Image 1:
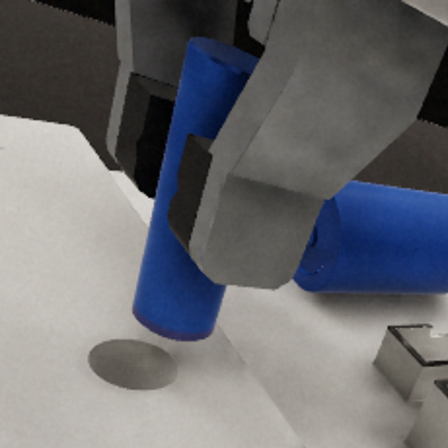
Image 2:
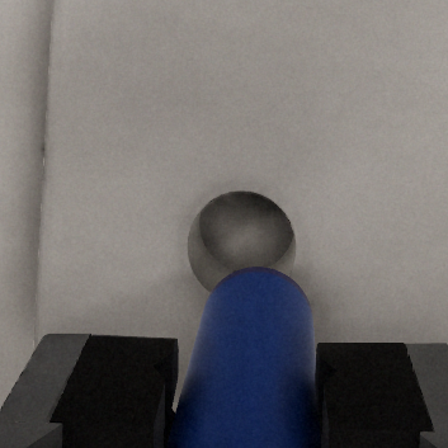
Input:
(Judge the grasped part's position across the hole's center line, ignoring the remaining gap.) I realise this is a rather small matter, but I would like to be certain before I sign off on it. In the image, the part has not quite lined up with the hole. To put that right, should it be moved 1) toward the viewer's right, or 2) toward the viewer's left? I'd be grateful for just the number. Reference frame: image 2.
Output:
2

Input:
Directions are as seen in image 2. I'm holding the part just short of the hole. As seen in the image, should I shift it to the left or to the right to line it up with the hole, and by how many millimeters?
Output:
To the left, 4 mm

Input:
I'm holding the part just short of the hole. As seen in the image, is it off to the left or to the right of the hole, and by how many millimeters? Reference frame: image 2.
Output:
To the right, 4 mm

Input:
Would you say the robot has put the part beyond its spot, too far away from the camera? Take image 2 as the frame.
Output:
Yes

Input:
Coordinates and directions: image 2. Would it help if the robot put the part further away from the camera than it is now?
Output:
No

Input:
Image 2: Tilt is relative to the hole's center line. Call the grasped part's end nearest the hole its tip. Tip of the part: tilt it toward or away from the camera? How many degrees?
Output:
Away, 4°

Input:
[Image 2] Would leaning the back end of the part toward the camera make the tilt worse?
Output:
No
